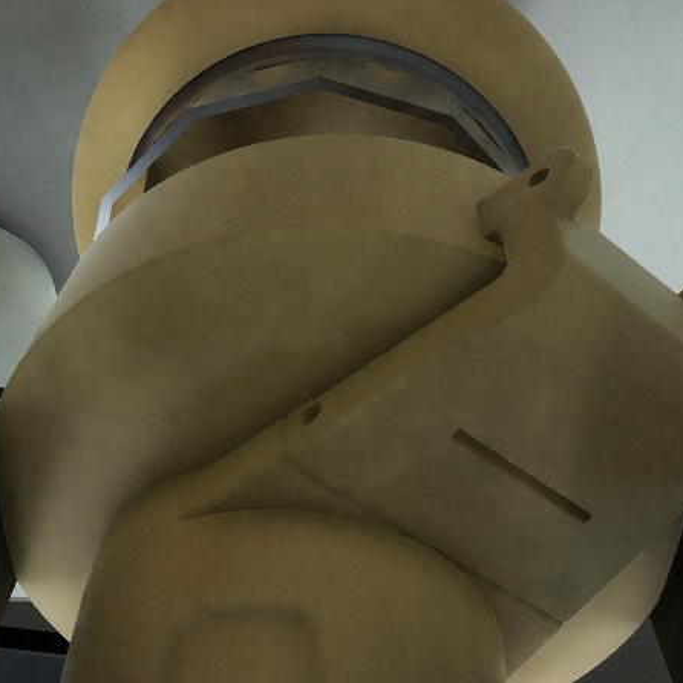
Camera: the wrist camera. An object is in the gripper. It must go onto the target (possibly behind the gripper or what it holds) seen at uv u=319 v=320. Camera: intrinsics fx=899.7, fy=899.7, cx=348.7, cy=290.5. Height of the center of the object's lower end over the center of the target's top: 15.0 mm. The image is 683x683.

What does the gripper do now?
Swing the object's rear end 9 degrees to the near side, pivoting on its leading end. Shift the object 4.3 mm left and 4.0 mm to the near side. Then guide it straight on.
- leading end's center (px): (343, 408)
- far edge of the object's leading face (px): (315, 603)
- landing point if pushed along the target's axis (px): (348, 351)
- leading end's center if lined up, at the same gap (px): (310, 374)
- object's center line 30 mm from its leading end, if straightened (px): (327, 583)
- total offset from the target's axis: 5.9 mm
